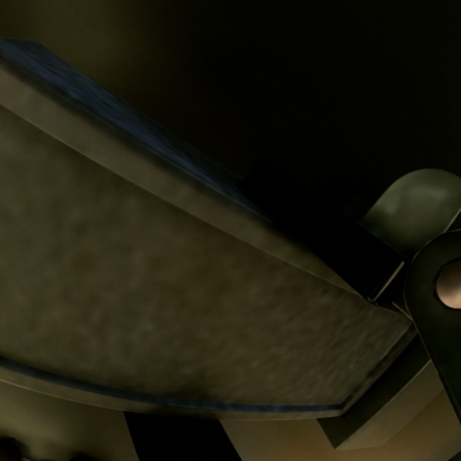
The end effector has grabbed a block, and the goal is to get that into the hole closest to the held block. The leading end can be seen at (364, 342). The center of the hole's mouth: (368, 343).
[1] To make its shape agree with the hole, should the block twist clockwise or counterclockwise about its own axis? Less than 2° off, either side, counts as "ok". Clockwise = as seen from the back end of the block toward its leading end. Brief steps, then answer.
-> Across its leading end, its midline runs from (323, 387) to (407, 291)
Matched to the hole, that would run from (322, 386) to (408, 292)
So it's rolled about 1° counterclockwise
=> ok

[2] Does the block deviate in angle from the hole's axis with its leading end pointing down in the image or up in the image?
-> Up

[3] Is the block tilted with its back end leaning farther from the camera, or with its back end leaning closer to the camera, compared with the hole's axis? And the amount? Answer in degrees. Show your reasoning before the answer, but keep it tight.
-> Leading end at (364, 342)
50 mm back along its center line: (262, 316)
If it were straight, that would be at (255, 302)
The difference has a component of 10.5 px closer to the camera
At about 2.28 px/mm, that's 10.5 / 2.28 = 4.6 mm
Its back end leans asin(4.6 / 50) = 5° that way, so its leading end points farther from the camera
=> 5° closer

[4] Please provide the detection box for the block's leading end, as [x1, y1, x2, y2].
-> [304, 269, 436, 415]

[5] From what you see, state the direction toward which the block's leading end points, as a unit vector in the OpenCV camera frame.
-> [0.61, 0.41, 0.67]

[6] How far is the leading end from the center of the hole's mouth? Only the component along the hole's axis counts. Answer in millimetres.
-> 2.7 mm

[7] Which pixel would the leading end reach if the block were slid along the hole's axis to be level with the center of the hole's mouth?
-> (368, 344)
